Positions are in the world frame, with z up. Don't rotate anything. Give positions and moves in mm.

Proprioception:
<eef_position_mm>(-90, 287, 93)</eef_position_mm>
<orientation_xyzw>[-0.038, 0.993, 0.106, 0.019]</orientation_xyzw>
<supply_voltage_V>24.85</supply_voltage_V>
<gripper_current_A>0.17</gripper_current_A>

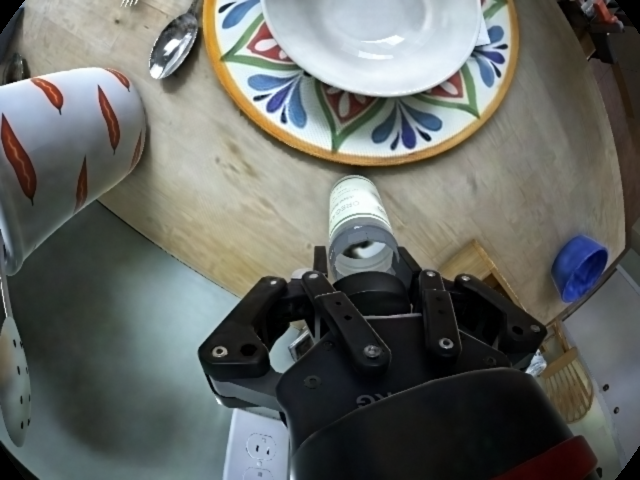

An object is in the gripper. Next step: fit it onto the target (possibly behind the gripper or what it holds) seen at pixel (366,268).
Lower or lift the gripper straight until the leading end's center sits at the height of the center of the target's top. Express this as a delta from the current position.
(0, 0, -19)
